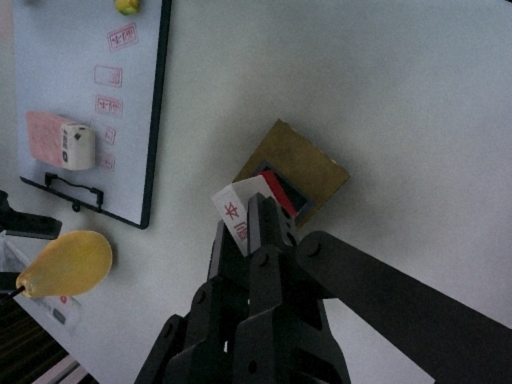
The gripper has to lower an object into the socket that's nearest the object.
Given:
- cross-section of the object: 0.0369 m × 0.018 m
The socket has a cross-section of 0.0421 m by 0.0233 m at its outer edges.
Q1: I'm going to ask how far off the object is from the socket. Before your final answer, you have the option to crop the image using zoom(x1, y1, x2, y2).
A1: zoom(220, 130, 340, 250)
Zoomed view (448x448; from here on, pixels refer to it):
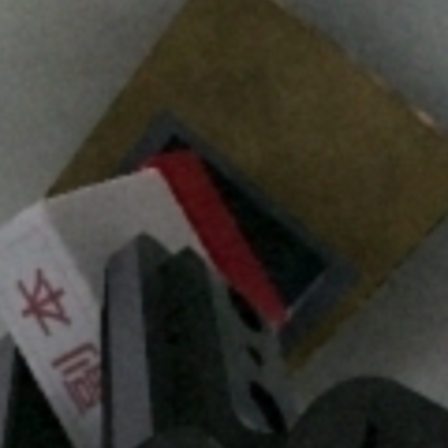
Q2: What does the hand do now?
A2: Twist the object 19° anticlockwise, as seen from its back end. Then slide it straight in.
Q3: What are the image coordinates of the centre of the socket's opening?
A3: (217, 241)
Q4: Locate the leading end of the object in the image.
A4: (202, 254)
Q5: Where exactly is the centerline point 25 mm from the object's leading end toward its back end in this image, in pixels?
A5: (161, 279)
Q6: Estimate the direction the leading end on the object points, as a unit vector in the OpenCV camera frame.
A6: [0.34, -0.14, 0.93]
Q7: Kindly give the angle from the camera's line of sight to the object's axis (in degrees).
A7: 18
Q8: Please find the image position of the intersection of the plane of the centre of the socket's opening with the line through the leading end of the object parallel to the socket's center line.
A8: (216, 243)
